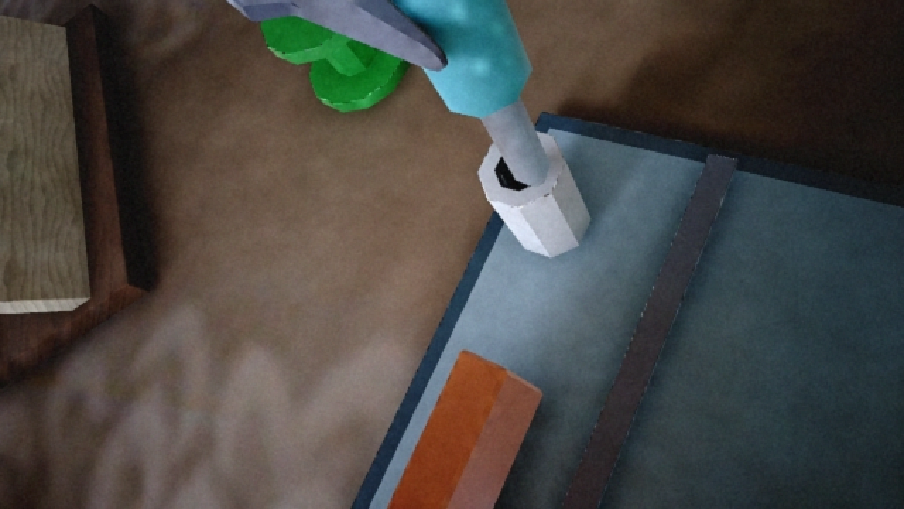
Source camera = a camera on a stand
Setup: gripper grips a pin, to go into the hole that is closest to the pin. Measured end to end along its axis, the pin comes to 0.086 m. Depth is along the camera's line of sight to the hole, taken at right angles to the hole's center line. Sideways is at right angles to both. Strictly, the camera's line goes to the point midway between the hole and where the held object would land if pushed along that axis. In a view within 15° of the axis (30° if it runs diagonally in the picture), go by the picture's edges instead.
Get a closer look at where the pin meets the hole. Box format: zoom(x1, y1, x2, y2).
zoom(470, 100, 630, 260)
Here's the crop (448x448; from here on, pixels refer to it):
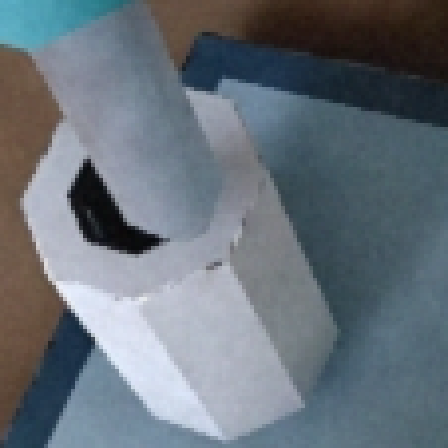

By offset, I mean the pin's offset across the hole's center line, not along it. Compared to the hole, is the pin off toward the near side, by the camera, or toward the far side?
Toward the near side, 7 mm.

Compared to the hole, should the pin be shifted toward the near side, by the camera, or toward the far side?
Toward the far side, 7 mm.

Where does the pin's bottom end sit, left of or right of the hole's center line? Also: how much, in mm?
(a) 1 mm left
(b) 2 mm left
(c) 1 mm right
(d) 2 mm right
d

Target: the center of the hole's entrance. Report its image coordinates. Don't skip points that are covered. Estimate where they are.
(140, 187)

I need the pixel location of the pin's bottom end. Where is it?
(185, 217)

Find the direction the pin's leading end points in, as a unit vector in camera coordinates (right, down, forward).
[0.36, 0.35, 0.86]

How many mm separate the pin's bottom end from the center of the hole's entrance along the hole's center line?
3 mm

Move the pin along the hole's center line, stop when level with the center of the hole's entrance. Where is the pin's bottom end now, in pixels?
(193, 230)

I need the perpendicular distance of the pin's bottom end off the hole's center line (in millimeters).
7 mm
